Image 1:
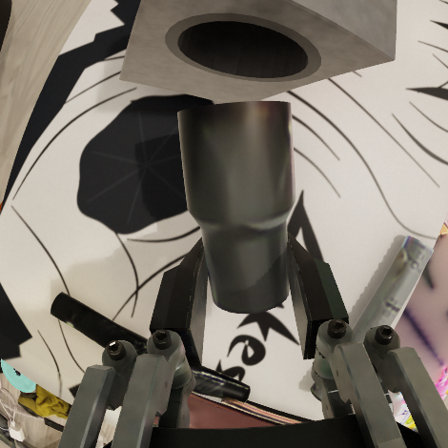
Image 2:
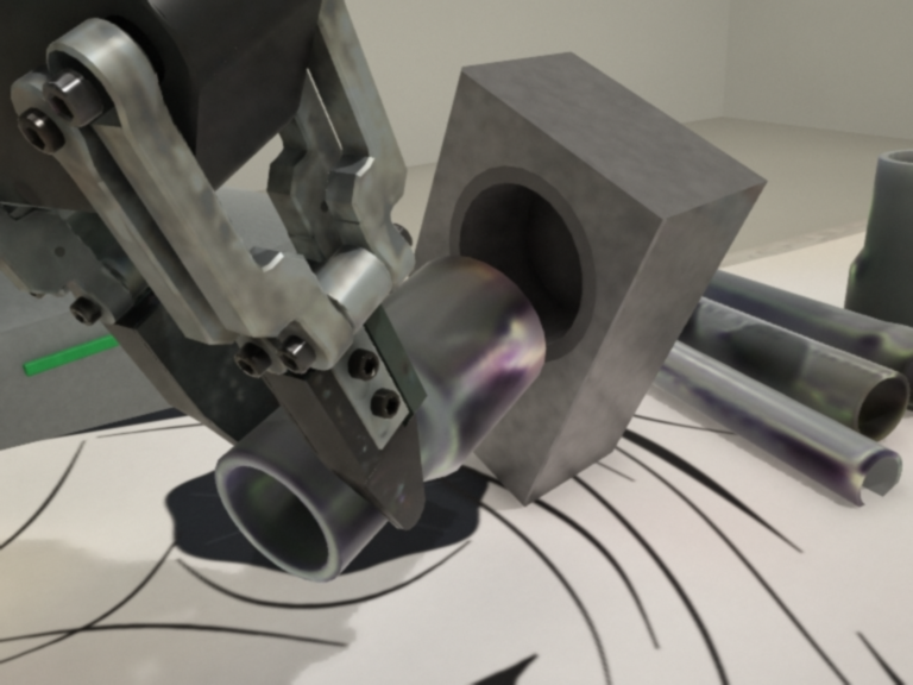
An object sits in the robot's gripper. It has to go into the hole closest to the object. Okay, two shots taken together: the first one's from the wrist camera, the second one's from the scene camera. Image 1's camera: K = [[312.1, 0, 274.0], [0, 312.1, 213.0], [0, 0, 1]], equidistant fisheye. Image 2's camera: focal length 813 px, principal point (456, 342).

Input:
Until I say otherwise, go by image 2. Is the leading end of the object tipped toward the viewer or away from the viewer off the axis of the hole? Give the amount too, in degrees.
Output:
Away, 8°
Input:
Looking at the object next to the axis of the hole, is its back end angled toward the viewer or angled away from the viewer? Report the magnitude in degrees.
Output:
Toward, 8°
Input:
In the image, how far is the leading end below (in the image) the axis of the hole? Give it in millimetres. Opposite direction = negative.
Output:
11.2
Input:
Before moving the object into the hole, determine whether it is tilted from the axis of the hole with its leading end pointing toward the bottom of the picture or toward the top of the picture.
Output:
Up
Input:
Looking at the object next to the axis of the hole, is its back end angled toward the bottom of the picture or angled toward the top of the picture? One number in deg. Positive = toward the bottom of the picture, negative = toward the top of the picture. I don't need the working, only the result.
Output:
15
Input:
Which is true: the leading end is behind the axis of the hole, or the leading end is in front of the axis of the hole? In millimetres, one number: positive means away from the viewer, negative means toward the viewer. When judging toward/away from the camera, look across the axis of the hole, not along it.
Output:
5.7
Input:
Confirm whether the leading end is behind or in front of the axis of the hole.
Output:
Behind
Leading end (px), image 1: (234, 107)
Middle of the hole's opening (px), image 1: (242, 54)
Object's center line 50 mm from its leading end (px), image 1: (244, 232)
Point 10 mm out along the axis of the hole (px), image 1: (237, 79)
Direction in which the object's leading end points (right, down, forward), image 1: [-0.06, -0.96, -0.27]
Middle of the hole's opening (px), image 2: (516, 267)
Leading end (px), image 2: (474, 327)
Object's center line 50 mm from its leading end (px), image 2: (360, 436)
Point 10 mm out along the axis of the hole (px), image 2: (490, 276)
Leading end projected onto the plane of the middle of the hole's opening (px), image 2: (518, 309)
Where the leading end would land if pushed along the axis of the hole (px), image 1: (242, 66)
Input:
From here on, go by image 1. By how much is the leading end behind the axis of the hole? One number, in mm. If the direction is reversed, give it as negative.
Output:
12.5
